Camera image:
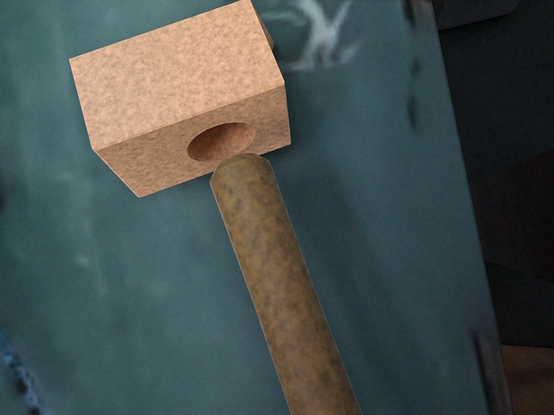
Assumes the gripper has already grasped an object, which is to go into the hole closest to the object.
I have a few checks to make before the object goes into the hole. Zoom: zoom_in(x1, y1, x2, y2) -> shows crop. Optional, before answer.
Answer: zoom_in(120, 60, 440, 380)
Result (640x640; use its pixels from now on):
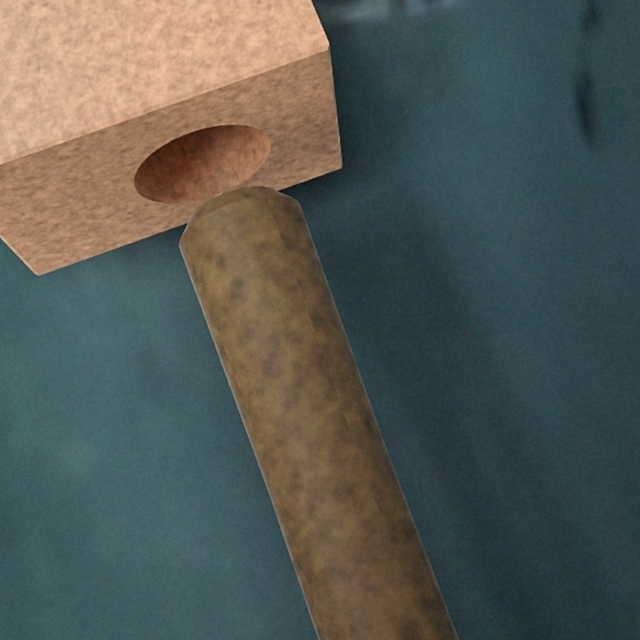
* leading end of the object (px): (233, 210)
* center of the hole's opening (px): (203, 165)
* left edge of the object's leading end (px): (182, 228)
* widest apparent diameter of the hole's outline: 143 px
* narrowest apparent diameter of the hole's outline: 67 px
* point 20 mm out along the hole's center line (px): (244, 280)
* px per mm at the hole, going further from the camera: 3.1
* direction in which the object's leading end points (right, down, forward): [-0.34, -0.89, 0.31]
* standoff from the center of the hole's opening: 8.9 mm
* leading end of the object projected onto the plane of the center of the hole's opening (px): (215, 160)
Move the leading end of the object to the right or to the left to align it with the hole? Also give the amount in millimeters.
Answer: left, 2.1 mm
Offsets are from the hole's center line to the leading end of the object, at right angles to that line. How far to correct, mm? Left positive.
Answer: 2.1 mm
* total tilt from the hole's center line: 1 deg
